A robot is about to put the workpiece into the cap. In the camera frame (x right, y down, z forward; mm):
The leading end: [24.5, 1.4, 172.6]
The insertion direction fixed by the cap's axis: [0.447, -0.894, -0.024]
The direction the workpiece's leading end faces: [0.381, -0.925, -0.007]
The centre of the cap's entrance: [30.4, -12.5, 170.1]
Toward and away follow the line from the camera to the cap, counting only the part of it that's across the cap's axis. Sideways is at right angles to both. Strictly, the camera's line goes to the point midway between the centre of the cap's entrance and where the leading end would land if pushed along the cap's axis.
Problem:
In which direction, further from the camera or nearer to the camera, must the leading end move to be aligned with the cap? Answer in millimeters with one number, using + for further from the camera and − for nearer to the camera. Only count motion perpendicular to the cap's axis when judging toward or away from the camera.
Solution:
-2
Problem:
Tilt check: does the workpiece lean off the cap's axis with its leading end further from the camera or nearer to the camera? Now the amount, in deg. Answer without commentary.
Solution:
0 degrees
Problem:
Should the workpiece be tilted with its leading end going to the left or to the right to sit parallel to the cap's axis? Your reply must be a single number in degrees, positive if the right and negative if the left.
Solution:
4
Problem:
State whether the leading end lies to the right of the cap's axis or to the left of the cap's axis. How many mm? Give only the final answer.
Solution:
1 mm right
